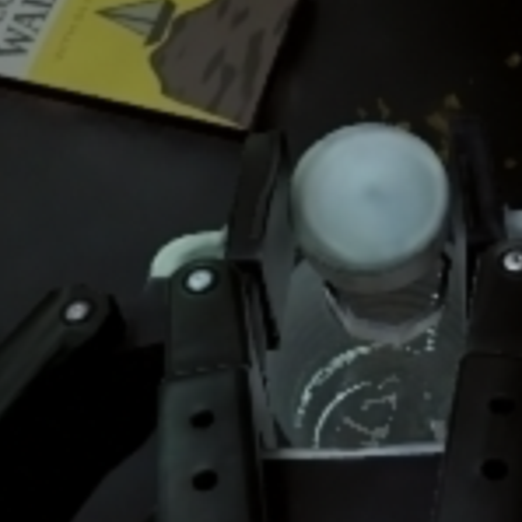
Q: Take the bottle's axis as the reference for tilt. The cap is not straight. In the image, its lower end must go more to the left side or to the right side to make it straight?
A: left
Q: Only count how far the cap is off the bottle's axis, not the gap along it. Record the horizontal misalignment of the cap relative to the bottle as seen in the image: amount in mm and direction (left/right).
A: 3 mm left
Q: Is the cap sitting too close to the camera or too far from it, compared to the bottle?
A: Too far
